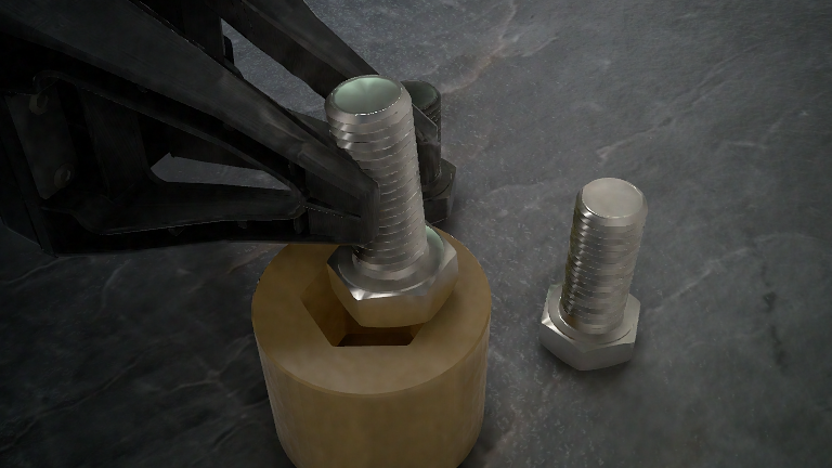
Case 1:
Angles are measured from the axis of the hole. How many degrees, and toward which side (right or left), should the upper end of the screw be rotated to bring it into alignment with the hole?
4° to the right
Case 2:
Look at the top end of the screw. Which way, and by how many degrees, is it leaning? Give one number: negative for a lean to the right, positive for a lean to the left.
+4°
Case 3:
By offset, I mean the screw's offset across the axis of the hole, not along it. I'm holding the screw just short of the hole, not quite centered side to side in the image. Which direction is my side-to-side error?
Rightward.
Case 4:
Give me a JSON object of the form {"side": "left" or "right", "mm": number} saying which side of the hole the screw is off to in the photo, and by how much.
{"side": "right", "mm": 5}
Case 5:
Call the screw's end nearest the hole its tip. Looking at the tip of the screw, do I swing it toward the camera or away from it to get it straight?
Away
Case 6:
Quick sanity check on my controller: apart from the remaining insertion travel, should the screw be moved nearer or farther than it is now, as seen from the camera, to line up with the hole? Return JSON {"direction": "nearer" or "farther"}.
{"direction": "nearer"}
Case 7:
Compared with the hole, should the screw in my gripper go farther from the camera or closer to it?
It should go closer to the camera.
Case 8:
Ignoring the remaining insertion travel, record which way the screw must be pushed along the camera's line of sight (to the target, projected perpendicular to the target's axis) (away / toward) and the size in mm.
Toward, 1 mm
